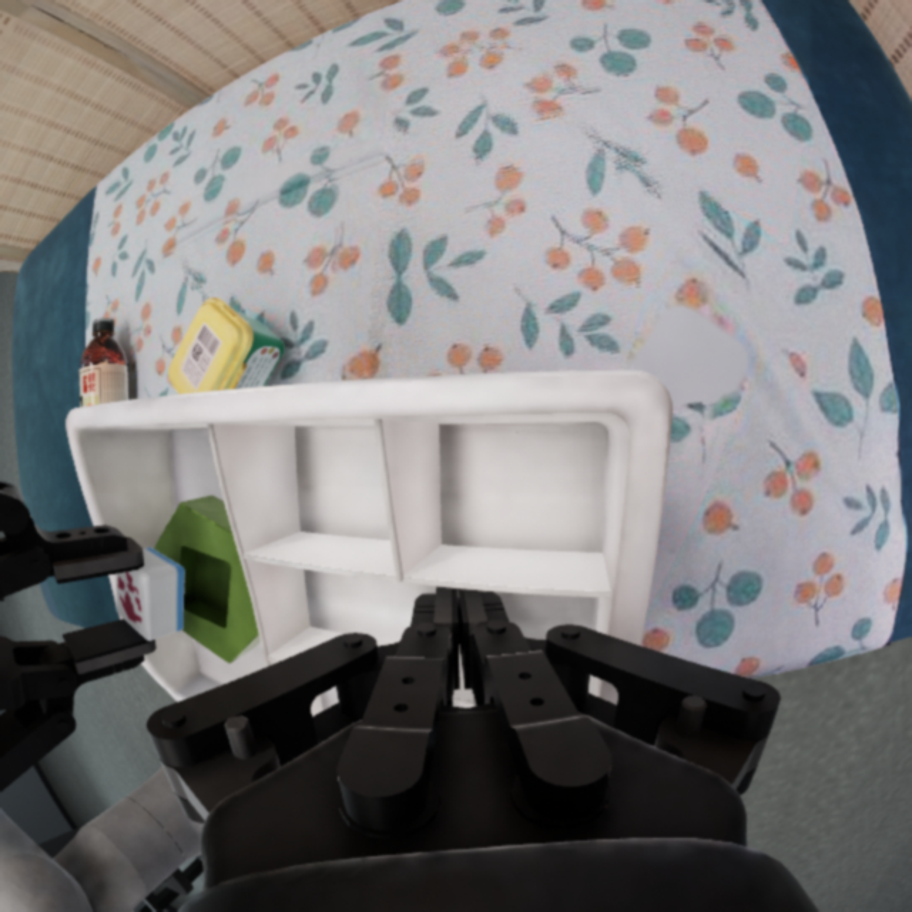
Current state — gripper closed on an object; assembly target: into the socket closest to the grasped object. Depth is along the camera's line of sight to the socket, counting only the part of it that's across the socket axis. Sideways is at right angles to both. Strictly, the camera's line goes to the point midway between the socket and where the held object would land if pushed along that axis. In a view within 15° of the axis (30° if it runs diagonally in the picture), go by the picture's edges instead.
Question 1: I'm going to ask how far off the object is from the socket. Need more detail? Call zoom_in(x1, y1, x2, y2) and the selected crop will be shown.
zoom_in(70, 480, 250, 660)
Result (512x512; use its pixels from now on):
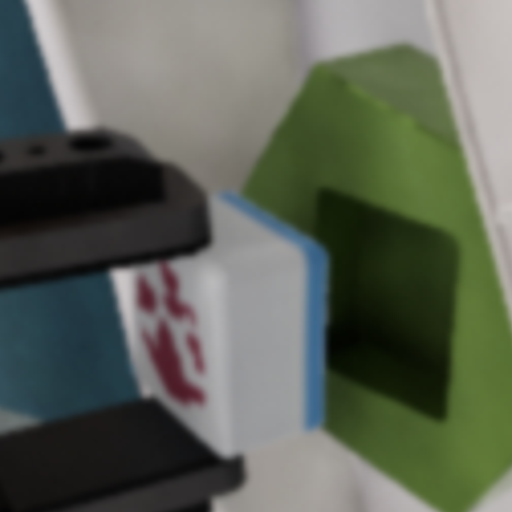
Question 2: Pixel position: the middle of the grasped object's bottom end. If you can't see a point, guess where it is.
(277, 305)
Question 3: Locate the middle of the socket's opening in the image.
(376, 303)
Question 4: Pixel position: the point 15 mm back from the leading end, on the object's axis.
(192, 327)
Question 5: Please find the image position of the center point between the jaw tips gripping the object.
(164, 331)
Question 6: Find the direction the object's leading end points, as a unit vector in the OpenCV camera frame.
[0.43, -0.04, 0.90]
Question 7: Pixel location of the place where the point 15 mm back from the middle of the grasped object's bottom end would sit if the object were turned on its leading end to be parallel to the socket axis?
(200, 335)
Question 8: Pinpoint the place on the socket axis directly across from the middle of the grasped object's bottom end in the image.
(319, 327)
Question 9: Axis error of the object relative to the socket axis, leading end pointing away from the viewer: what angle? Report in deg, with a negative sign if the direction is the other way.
-7
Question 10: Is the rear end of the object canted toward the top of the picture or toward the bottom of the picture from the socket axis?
Up
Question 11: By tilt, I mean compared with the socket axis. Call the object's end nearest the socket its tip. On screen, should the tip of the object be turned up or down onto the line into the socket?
up
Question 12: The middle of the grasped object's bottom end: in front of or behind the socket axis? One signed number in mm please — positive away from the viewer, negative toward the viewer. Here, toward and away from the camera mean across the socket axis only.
8
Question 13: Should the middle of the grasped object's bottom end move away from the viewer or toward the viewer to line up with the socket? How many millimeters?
Toward, 8 mm
